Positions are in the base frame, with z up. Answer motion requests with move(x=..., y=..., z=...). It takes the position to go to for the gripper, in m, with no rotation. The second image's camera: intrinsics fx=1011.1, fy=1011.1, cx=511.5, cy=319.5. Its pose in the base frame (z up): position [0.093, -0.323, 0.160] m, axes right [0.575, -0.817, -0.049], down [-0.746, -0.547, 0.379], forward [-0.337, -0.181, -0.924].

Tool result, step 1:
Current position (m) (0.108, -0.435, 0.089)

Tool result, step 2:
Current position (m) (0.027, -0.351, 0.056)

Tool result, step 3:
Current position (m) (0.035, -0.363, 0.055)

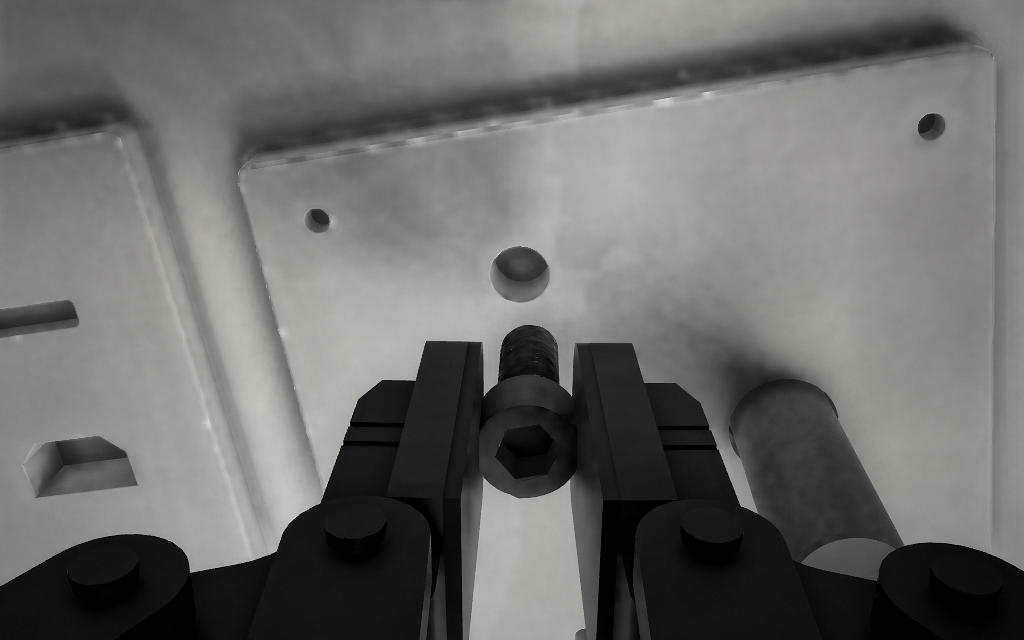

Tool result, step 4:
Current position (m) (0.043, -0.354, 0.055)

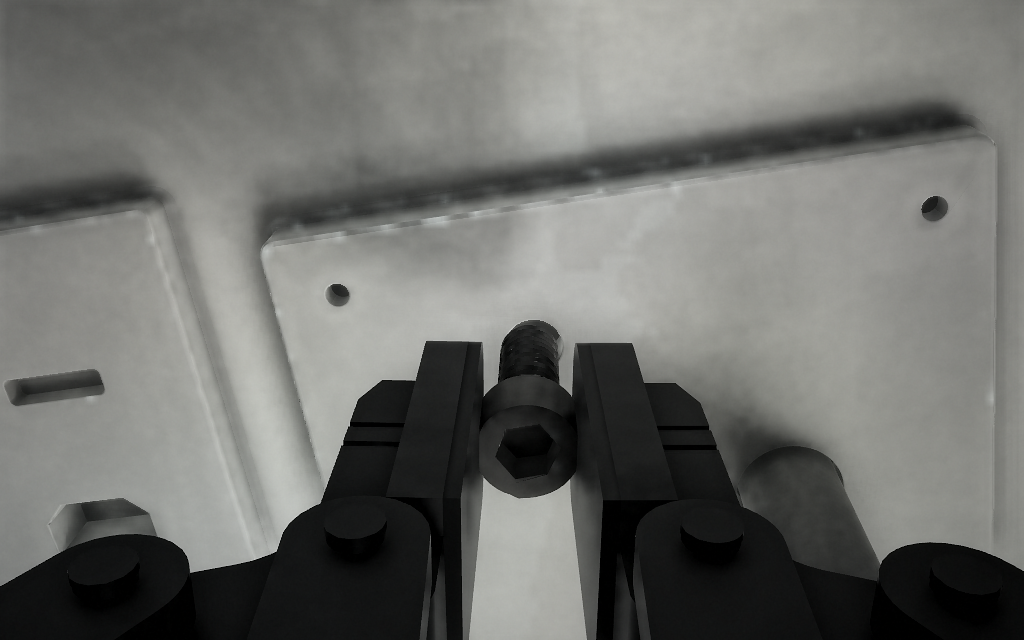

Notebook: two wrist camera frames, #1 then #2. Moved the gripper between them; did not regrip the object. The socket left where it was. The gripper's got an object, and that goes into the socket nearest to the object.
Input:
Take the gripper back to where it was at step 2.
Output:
move(x=0.027, y=-0.351, z=0.056)
